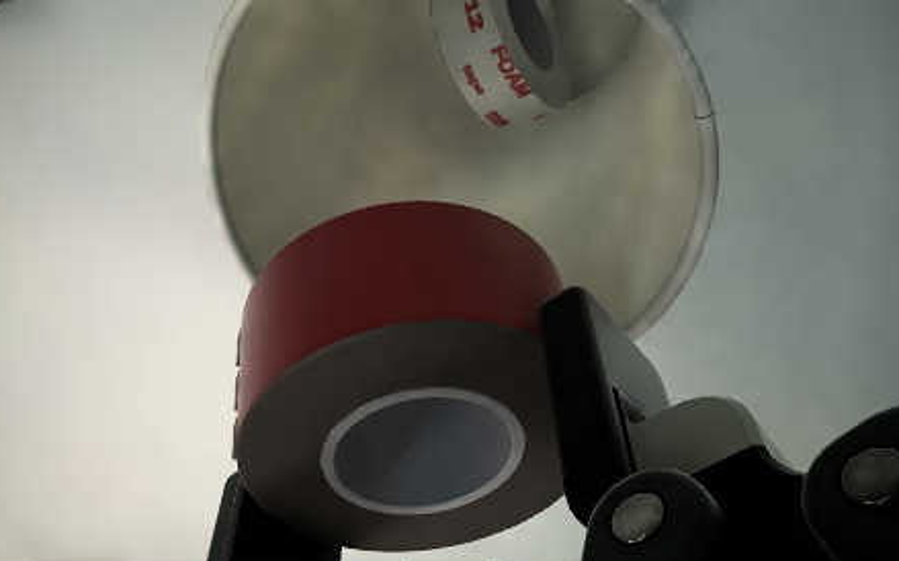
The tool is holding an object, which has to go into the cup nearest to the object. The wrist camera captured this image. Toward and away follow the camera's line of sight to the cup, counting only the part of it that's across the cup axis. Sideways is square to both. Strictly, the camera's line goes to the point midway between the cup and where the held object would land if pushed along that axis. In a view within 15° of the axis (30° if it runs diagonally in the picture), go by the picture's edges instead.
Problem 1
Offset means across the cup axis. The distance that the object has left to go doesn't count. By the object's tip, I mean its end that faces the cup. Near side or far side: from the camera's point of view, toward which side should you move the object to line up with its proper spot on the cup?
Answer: Near side

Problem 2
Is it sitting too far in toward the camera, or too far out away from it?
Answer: Too far out away from it

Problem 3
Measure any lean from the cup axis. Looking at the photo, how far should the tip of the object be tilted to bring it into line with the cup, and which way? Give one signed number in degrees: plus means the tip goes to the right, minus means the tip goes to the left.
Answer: 23°

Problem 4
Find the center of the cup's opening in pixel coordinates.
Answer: (438, 188)

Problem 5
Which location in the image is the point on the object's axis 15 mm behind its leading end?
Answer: (413, 400)

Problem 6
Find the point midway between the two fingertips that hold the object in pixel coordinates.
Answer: (430, 414)

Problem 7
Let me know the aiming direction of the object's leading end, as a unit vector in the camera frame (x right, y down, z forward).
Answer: [-0.10, -0.70, 0.71]

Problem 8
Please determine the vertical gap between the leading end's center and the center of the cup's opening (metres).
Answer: 0.018

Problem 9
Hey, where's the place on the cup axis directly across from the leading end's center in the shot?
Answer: (413, 236)

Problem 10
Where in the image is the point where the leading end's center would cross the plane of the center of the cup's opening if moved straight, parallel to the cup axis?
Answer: (427, 277)
